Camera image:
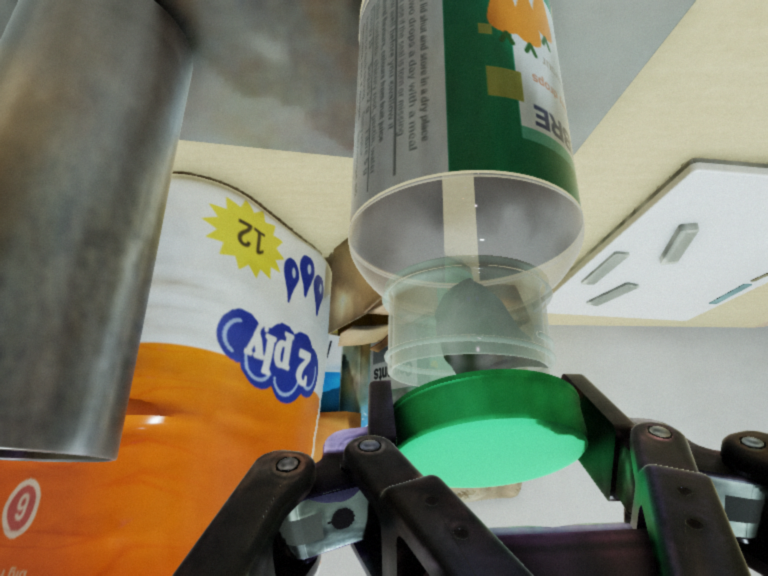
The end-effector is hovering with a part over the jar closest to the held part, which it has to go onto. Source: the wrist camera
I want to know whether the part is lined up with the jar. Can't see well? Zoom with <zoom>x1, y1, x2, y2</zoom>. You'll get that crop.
<zoom>260, 190, 630, 560</zoom>
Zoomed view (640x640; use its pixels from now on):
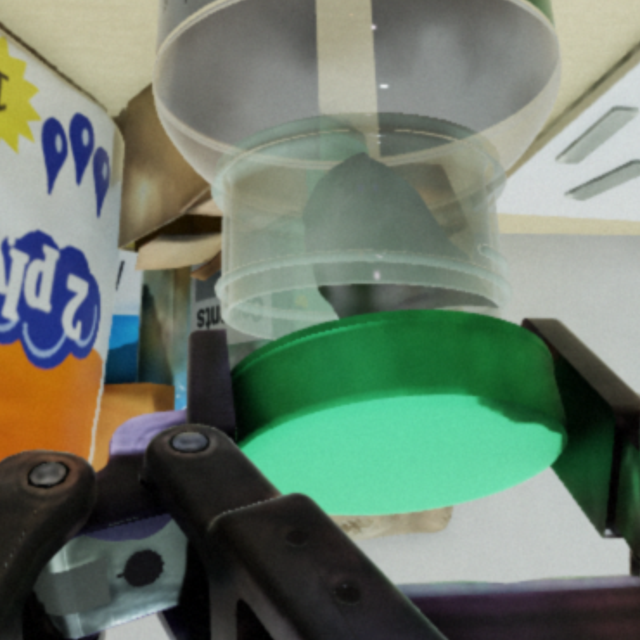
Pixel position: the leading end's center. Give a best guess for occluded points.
(383, 390)
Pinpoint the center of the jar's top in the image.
(360, 318)
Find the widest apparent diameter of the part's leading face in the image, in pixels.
334
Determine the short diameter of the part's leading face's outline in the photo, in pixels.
135
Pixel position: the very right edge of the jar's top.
(507, 316)
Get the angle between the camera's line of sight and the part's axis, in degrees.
67
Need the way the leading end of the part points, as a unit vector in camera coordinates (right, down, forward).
[-0.04, -0.78, 0.62]
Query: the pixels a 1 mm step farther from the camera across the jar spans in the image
1.2
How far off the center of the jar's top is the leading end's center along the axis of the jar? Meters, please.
0.012 m
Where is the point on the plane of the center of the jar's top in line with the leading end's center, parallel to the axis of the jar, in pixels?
(379, 322)
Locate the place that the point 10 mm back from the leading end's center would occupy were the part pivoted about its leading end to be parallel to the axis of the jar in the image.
(386, 447)
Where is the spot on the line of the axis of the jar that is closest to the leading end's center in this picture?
(363, 387)
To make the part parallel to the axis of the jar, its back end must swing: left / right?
left
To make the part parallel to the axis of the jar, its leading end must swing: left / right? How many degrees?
6° right
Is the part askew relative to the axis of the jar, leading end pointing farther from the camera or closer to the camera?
farther
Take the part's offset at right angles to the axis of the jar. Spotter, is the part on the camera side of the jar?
No
